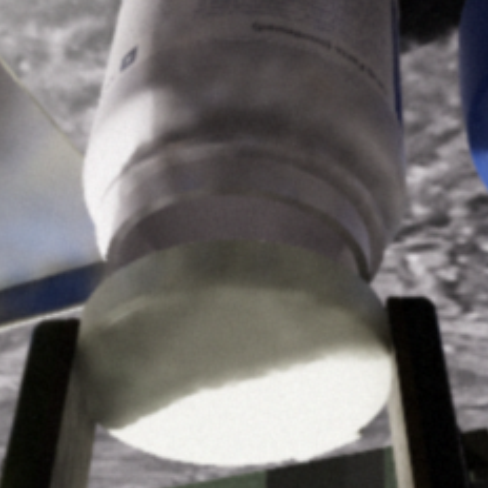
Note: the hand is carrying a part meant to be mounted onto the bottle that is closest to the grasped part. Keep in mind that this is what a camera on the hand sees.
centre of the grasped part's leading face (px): (234, 340)
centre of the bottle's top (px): (237, 278)
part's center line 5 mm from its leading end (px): (234, 370)
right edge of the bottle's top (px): (369, 290)
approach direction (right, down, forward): [0.06, -0.74, 0.67]
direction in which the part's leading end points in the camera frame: [-0.02, -0.74, 0.68]
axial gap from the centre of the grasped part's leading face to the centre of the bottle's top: 7.4 mm
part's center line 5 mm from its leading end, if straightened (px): (231, 370)
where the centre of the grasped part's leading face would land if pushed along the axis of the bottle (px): (237, 297)
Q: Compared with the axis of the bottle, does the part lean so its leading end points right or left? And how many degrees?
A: left, 5°
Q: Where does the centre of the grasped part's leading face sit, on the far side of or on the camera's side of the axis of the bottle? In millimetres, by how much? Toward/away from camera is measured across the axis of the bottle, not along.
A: far side, 4.5 mm
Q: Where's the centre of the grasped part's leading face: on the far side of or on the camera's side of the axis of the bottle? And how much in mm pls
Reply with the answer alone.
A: far side, 4.5 mm
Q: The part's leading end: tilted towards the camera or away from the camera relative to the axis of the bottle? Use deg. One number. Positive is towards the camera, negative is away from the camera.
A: -1
